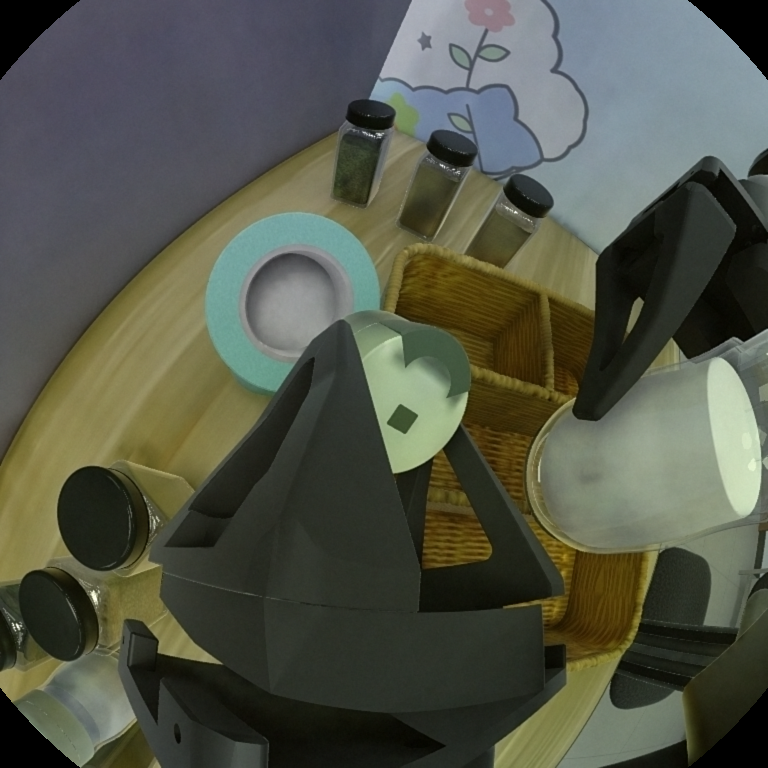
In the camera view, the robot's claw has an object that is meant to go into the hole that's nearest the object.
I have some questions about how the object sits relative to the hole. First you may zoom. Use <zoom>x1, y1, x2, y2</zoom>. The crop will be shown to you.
<zoom>170, 210, 460, 500</zoom>
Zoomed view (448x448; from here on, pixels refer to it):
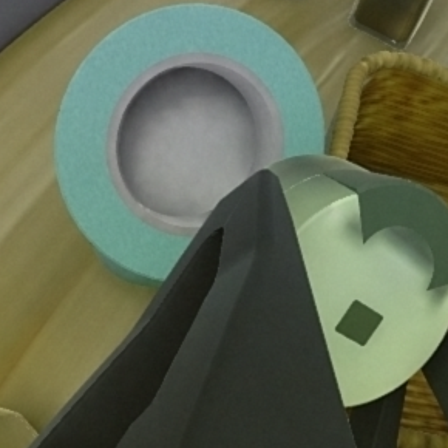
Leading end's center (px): (306, 259)
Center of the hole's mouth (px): (199, 145)
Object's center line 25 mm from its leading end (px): (360, 299)
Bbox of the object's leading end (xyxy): [204, 154, 395, 352]
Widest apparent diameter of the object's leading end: 209 px
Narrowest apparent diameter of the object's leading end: 179 px
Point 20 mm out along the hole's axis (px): (218, 150)
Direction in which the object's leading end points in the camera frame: [-0.45, -0.33, 0.83]
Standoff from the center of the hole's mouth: 55.6 mm
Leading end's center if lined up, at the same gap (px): (267, 163)
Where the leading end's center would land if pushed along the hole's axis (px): (230, 213)
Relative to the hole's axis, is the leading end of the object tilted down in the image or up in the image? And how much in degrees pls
Up, 3°
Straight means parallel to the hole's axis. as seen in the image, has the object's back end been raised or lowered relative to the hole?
it's been lowered.
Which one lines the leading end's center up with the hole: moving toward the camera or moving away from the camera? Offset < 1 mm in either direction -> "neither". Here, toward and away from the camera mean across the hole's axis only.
Toward
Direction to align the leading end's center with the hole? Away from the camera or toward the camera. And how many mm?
Toward, 19.3 mm
